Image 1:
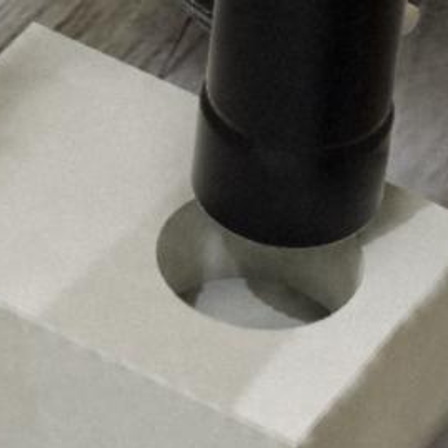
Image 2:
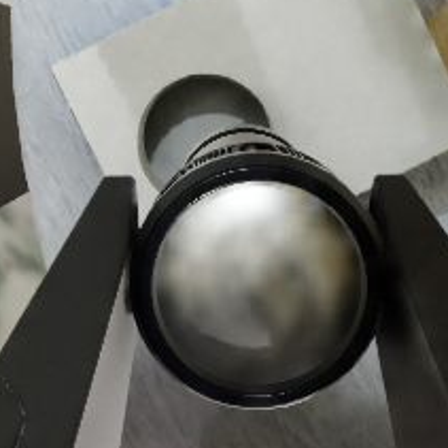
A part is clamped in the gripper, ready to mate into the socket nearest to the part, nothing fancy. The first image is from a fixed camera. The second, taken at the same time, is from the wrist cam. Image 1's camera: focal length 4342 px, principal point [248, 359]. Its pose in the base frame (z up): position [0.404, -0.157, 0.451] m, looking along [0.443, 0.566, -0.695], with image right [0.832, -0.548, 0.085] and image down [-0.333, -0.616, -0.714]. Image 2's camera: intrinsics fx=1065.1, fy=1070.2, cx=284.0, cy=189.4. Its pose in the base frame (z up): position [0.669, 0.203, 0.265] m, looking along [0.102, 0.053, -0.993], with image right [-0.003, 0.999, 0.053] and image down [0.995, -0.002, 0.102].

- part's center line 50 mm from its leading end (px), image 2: [249, 221]
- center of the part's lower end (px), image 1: [286, 185]
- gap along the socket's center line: 3 mm
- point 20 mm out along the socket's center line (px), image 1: [272, 151]
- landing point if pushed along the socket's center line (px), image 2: [243, 187]
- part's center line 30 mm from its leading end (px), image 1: [307, 23]
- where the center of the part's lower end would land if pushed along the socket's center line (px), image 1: [284, 200]
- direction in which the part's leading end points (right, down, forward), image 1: [-0.09, 0.72, 0.69]
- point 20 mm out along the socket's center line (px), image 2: [203, 148]
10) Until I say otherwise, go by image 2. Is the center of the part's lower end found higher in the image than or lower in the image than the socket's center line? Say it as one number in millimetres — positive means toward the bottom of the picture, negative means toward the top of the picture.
10
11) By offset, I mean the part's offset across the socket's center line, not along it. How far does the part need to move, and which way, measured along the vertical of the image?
10 mm toward the top
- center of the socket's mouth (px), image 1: [260, 257]
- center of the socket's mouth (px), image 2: [205, 142]
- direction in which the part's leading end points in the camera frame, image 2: [-0.06, -0.11, 0.99]
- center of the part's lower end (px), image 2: [244, 188]
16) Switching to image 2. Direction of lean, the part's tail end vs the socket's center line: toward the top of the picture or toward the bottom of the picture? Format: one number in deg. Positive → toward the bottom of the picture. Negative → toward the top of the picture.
1
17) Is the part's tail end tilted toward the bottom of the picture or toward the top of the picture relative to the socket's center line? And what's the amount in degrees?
down, 1°
